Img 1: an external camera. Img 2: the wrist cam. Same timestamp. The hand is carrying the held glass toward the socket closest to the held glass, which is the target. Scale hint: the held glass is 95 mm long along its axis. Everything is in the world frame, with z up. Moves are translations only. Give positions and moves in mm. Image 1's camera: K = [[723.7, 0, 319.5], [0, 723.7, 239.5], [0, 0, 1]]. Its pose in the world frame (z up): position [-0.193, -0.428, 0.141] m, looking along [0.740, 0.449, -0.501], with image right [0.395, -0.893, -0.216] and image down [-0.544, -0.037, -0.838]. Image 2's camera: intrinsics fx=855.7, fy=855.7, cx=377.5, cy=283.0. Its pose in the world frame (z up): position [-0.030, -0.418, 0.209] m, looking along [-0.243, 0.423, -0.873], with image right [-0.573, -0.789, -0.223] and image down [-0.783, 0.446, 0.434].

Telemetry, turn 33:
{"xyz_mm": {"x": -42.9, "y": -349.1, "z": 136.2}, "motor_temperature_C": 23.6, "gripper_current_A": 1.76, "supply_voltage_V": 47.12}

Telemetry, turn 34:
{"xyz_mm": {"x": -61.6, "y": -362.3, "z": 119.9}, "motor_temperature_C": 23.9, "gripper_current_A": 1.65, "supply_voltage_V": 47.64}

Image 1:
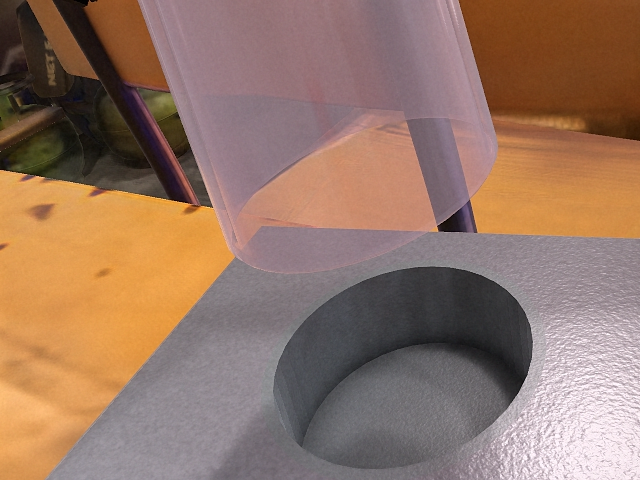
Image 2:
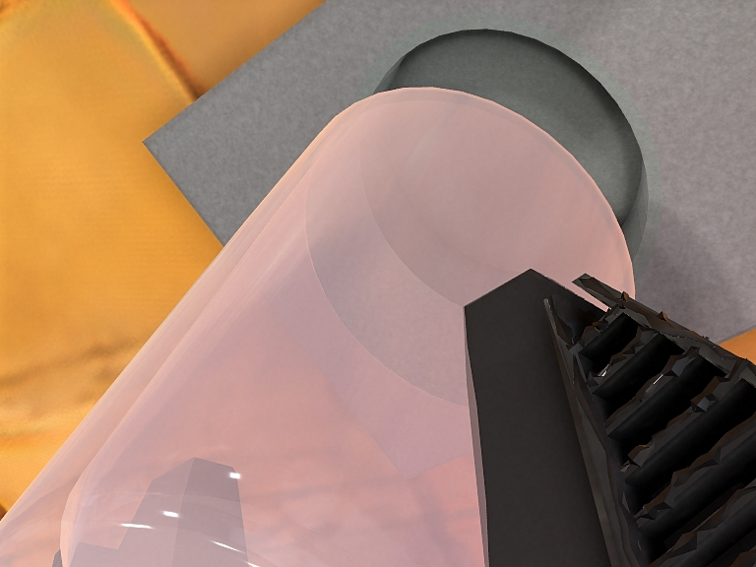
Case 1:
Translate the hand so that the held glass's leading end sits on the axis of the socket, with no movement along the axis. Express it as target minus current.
{"x": -2.2, "y": -2.2, "z": 0.0}
